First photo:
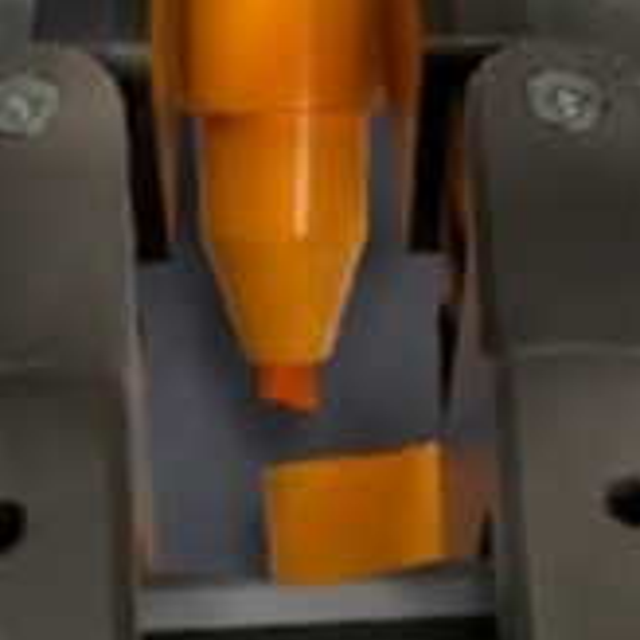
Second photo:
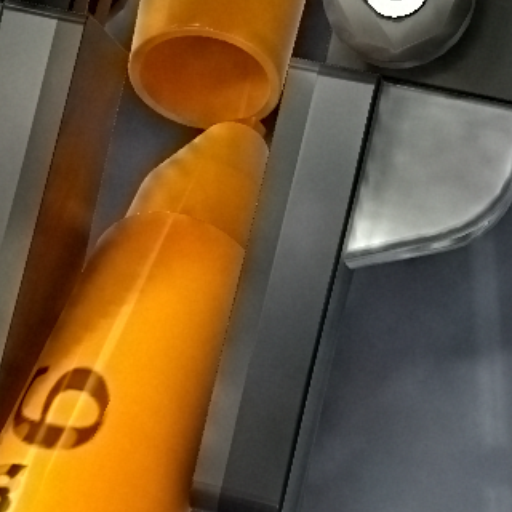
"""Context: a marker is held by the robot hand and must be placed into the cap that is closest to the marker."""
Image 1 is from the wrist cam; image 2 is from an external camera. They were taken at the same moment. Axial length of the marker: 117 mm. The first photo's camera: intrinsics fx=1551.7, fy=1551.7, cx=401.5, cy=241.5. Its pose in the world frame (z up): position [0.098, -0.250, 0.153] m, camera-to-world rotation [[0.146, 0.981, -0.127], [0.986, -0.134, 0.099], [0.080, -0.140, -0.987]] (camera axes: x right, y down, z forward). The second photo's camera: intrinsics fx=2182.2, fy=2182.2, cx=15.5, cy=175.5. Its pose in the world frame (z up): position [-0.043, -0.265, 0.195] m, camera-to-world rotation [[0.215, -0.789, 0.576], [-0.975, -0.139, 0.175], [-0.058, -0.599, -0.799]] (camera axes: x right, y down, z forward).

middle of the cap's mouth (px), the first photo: [355, 456]
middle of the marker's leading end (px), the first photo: [293, 415]
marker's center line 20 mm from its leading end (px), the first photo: [288, 183]
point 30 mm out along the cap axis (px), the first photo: [307, 113]
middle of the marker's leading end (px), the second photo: [243, 121]
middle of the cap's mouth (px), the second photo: [204, 80]
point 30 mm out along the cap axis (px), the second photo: [151, 316]
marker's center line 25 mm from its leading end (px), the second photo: [176, 276]
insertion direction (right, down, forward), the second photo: [0.22, -0.77, 0.60]
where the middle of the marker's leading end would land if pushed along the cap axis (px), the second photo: [249, 91]
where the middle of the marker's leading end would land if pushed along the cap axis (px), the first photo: [300, 464]
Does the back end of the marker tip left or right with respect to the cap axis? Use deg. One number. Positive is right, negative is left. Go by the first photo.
+7
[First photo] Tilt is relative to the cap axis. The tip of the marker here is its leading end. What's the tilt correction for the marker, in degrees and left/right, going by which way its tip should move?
7° right
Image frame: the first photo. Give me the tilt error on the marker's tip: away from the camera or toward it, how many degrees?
Away from the camera, 13°
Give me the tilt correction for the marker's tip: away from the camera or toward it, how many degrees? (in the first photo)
Toward the camera, 13°
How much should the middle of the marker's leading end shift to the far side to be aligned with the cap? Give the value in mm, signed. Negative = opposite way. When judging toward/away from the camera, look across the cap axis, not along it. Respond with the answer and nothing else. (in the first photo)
-0.6
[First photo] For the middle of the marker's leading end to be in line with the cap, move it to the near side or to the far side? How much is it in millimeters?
near side, 0.6 mm
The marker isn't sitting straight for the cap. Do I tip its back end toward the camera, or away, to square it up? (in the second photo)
Away
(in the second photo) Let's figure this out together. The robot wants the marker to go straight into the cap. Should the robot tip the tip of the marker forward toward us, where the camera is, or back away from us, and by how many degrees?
Forward toward us, 12 degrees.
